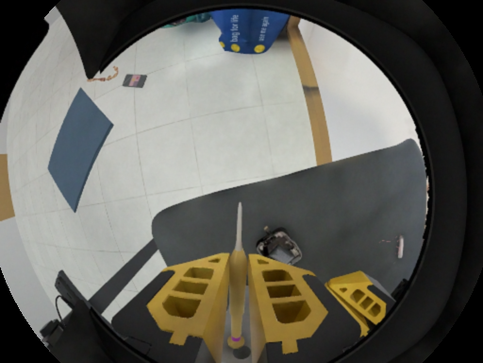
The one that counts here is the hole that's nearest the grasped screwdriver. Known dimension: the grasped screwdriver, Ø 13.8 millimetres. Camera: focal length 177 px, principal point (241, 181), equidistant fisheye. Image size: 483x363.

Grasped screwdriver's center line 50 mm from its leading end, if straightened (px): (224, 307)
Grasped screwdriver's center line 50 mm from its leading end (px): (236, 310)
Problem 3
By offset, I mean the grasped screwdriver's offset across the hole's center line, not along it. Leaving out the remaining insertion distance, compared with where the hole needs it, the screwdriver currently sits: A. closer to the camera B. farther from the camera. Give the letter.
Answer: B
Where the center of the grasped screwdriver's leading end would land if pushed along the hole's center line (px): (236, 344)
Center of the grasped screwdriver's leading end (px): (235, 342)
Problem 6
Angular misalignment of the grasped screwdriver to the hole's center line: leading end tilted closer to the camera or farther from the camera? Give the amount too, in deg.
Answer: Farther, 6 deg
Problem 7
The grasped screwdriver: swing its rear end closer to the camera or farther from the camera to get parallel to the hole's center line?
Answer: Farther
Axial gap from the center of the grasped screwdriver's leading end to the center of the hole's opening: 3.4 mm
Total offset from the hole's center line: 10.0 mm
